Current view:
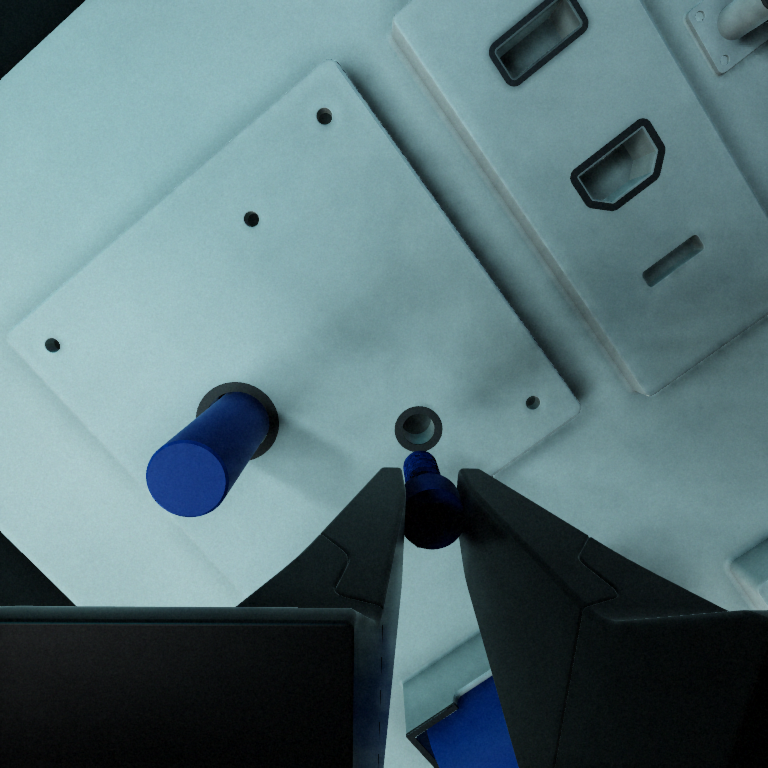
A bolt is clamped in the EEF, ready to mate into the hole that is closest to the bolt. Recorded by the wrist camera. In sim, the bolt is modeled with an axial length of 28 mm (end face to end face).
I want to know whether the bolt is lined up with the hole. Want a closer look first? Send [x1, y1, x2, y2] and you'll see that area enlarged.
[330, 390, 500, 560]
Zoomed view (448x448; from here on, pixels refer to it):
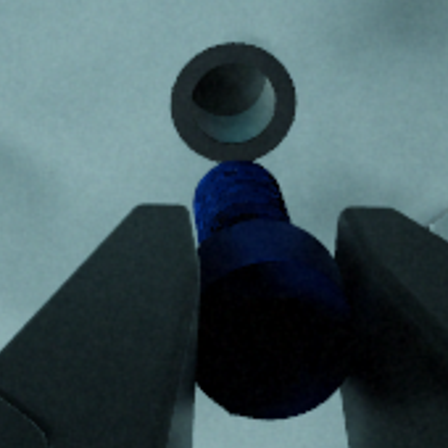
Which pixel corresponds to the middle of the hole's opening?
(233, 104)
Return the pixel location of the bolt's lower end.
(236, 199)
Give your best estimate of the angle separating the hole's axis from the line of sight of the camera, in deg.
18°
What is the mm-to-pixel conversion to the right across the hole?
9.7
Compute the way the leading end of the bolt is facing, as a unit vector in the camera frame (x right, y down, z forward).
[-0.02, -0.21, 0.98]
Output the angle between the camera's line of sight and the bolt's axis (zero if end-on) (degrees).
21°
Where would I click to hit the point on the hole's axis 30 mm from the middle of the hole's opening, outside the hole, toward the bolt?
(264, 209)
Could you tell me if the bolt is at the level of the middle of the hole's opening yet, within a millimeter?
no
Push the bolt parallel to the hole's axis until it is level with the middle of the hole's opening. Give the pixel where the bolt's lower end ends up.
(221, 136)
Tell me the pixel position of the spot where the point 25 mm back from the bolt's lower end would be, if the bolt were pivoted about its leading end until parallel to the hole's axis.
(266, 320)
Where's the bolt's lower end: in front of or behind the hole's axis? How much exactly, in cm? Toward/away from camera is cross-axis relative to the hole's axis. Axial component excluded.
behind, 0.31 cm
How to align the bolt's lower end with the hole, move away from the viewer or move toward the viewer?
toward
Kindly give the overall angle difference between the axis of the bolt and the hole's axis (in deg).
0°
